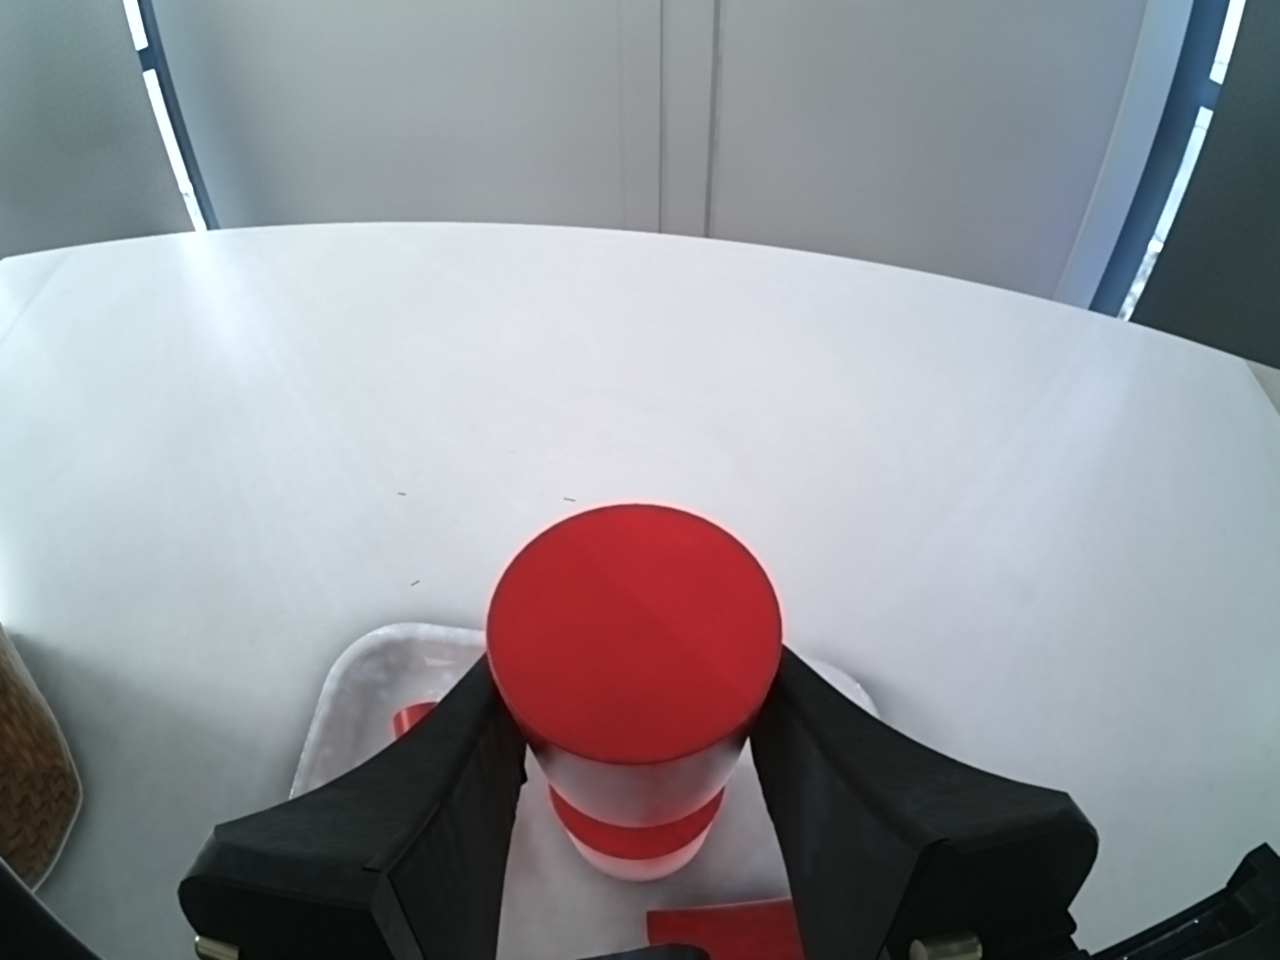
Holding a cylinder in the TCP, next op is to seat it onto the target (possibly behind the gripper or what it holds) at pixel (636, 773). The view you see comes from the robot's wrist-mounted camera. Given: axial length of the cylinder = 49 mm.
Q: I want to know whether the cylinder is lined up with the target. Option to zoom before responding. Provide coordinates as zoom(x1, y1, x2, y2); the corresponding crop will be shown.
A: zoom(450, 440, 910, 900)
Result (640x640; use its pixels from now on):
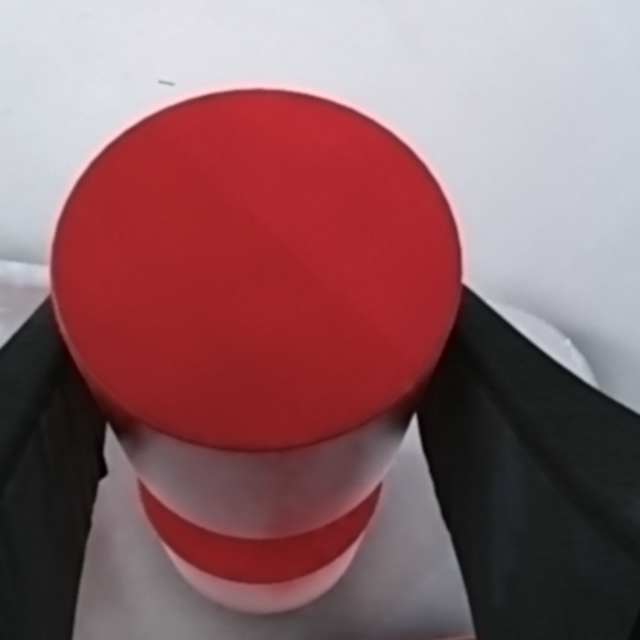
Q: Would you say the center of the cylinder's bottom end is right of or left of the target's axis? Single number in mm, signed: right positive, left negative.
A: 0.7
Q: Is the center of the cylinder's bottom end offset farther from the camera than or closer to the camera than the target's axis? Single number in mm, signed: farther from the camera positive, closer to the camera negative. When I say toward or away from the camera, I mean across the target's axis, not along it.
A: 2.6
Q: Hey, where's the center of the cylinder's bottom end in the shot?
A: (261, 398)
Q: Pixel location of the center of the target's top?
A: (259, 463)
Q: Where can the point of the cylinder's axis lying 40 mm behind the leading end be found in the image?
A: (256, 285)
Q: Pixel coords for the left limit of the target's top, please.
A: (134, 465)
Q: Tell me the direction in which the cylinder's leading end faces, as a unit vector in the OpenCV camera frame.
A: [0.01, 0.65, 0.76]
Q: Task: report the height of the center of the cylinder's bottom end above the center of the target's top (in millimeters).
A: 28.3 mm
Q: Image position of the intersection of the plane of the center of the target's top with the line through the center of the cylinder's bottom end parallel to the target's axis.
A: (262, 450)
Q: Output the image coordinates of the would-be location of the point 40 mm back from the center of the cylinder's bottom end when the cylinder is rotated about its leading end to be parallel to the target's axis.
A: (258, 281)
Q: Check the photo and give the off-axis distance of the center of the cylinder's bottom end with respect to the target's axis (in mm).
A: 2.7 mm
